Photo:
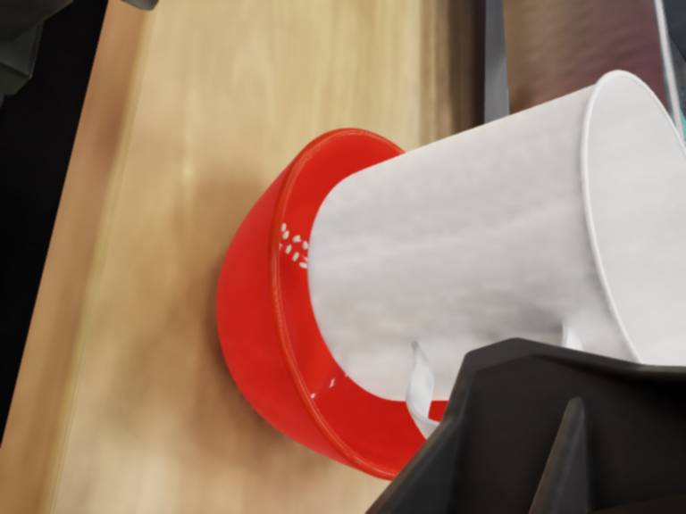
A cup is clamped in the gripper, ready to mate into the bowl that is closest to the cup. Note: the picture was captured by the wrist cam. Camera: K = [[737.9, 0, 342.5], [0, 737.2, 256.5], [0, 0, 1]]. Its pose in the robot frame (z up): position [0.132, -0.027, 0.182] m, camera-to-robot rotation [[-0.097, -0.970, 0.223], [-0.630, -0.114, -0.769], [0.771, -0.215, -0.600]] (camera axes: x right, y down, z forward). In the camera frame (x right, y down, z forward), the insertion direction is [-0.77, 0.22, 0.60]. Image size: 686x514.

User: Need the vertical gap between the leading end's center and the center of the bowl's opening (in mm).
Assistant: 7.9 mm

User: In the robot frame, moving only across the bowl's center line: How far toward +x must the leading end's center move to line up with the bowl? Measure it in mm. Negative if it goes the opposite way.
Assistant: -1.7

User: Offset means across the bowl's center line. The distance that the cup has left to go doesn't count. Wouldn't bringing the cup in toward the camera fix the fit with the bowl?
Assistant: No

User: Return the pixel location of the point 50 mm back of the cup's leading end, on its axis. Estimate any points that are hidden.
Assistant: [537, 254]

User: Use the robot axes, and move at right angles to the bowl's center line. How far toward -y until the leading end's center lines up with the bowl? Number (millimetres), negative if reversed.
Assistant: 15.8

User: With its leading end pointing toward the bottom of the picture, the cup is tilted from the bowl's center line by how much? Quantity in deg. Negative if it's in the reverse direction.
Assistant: -2

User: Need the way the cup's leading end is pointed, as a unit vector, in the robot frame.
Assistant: [0.05, -0.07, -1.00]

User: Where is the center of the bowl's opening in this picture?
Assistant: [393, 299]

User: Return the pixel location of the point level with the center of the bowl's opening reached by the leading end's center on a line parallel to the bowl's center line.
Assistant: [362, 290]

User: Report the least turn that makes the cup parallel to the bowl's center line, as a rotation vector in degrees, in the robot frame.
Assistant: [4, 3, 0]

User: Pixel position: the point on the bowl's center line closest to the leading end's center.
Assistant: [414, 294]

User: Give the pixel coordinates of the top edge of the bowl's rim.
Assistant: [355, 138]

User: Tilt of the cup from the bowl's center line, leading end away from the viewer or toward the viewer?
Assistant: Away

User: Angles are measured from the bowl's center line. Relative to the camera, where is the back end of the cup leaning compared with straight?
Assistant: Toward the camera

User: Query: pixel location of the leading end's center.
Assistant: [383, 285]

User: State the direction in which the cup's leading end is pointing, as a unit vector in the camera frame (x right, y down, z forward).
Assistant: [-0.73, 0.18, 0.66]

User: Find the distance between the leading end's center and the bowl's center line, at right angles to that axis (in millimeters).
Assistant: 15.9 mm
